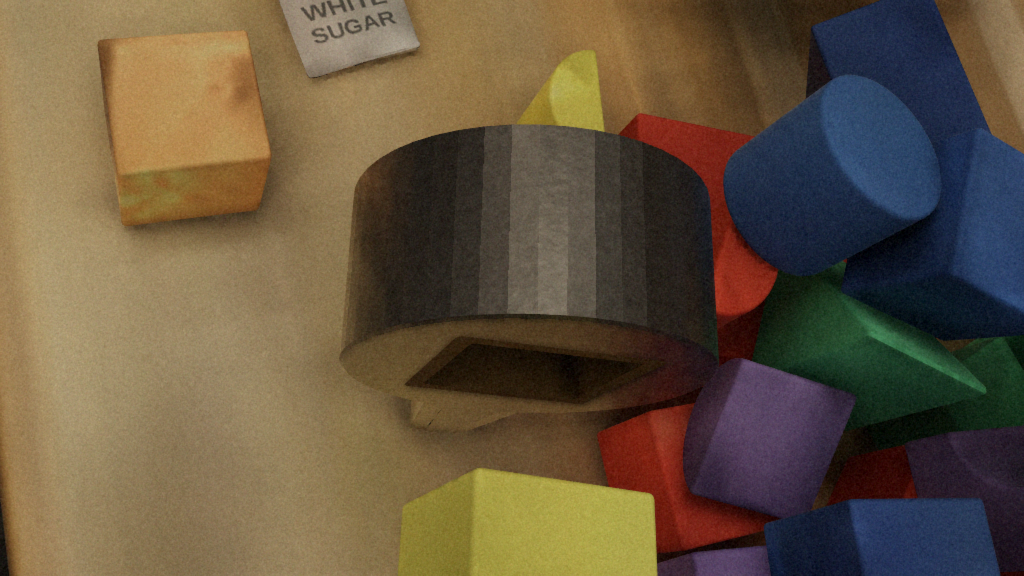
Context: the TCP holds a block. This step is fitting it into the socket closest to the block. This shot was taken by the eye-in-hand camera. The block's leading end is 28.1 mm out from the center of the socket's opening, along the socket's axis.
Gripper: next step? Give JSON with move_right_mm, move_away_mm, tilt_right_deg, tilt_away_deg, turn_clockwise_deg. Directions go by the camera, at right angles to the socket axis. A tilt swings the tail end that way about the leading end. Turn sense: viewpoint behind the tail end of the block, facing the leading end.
{"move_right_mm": 0.4, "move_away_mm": 15.5, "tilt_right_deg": 0, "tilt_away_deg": 6, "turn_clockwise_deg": -7}
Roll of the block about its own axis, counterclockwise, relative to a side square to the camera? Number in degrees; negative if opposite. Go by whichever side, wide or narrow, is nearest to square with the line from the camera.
-28
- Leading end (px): (523, 497)
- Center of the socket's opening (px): (528, 374)
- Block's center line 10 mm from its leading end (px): (523, 551)
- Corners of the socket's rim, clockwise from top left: (423, 383), (471, 343), (644, 364), (573, 399)
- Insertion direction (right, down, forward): [0.02, -0.94, 0.34]
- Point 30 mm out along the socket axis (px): (525, 516)
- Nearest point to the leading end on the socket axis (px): (525, 507)
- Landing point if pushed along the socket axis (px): (526, 355)
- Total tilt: 6 deg
